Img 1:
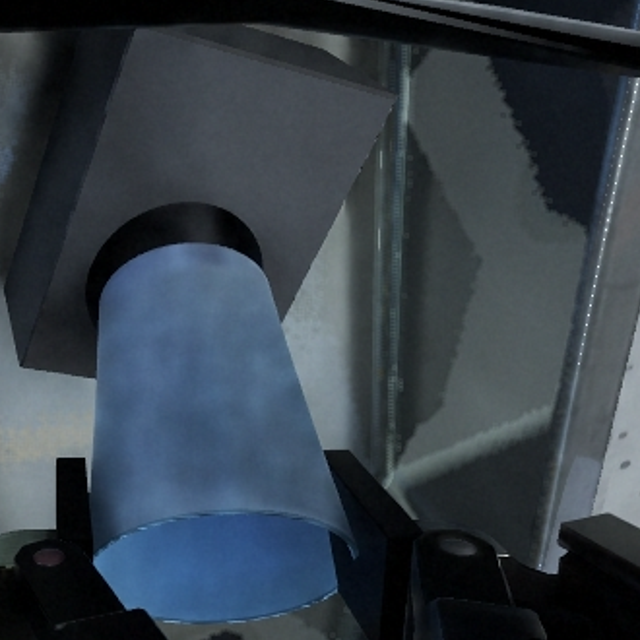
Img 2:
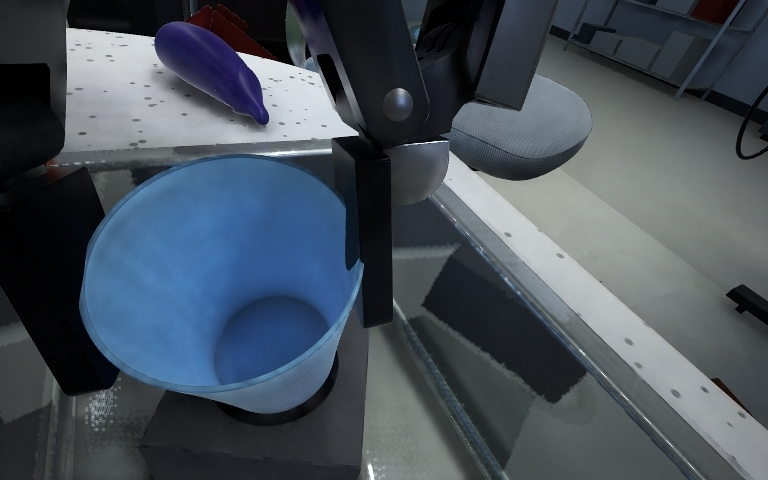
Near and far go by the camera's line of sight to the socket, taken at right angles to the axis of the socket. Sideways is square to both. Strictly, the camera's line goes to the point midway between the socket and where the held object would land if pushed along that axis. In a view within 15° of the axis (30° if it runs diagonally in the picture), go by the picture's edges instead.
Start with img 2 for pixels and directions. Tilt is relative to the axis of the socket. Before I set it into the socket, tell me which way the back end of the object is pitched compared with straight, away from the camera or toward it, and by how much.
Toward the camera by 18°
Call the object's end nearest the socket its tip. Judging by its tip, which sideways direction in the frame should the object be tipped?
Left
